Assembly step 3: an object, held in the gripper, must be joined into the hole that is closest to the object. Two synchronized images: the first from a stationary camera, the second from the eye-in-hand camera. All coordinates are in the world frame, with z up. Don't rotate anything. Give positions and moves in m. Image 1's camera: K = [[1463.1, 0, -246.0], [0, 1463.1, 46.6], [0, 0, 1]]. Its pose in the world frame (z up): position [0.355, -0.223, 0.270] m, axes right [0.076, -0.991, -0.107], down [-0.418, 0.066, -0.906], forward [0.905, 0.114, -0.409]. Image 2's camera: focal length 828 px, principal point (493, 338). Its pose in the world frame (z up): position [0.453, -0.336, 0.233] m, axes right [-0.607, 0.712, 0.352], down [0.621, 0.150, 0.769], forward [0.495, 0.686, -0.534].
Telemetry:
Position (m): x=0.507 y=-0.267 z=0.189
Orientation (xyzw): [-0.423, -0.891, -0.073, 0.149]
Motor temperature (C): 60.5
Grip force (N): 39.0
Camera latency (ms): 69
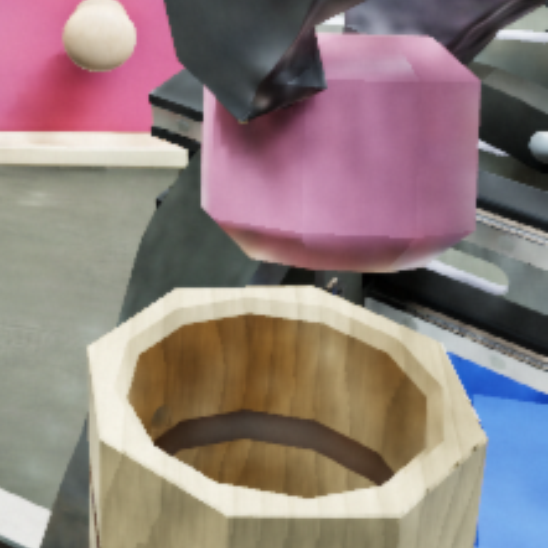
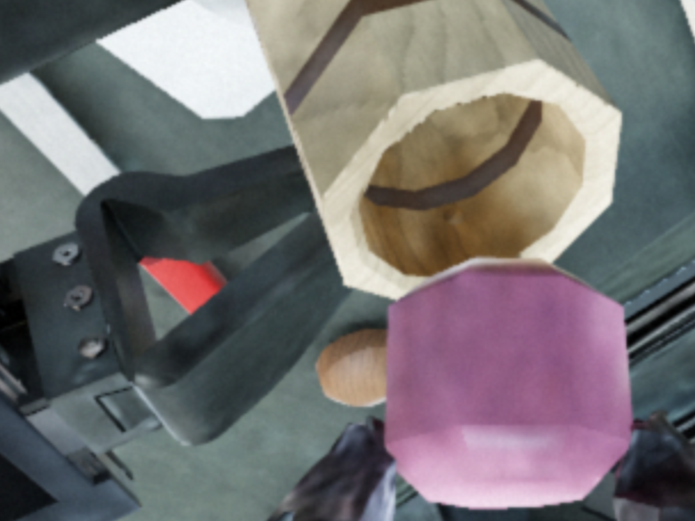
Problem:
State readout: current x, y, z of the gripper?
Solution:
x=0.507 y=-0.267 z=0.189
